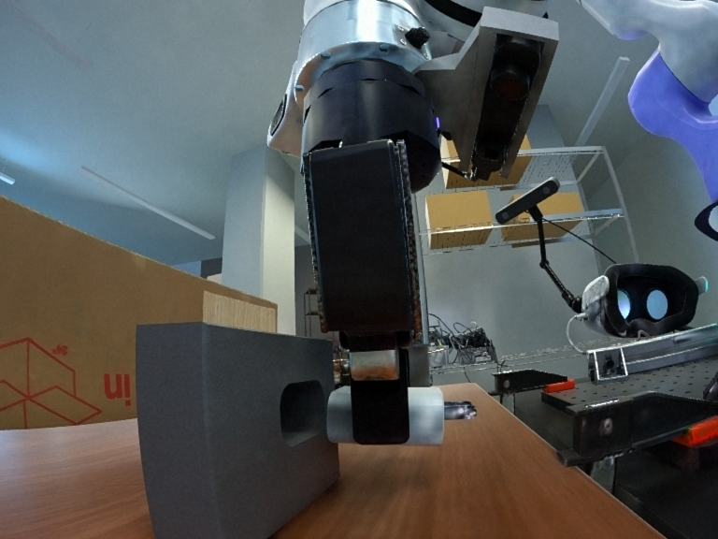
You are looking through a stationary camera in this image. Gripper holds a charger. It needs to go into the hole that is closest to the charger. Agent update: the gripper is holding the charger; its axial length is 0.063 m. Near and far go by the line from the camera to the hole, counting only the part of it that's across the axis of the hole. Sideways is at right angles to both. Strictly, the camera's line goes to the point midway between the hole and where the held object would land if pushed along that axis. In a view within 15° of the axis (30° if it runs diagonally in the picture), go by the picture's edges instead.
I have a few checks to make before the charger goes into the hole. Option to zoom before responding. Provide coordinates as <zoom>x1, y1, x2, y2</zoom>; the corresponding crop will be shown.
<zoom>230, 239, 530, 539</zoom>
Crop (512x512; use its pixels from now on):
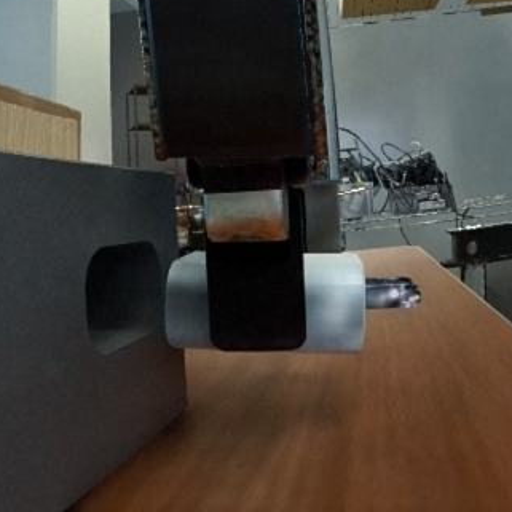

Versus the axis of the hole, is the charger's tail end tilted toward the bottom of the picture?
yes

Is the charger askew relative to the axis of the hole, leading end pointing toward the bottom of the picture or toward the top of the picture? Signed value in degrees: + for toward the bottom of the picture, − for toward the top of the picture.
-3

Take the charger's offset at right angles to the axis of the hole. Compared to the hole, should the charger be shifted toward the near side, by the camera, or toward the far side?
Toward the near side, 25 mm.

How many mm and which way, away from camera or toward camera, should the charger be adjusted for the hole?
25 mm toward the camera.

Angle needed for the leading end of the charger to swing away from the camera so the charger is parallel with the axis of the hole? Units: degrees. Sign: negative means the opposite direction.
8
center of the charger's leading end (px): (183, 296)
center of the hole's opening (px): (128, 293)
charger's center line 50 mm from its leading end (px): (369, 300)
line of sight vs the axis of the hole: 64 degrees
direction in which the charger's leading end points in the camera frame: [-0.99, 0.02, 0.17]
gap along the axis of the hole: 4 mm
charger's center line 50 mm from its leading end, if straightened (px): (369, 290)
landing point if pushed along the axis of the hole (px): (168, 295)
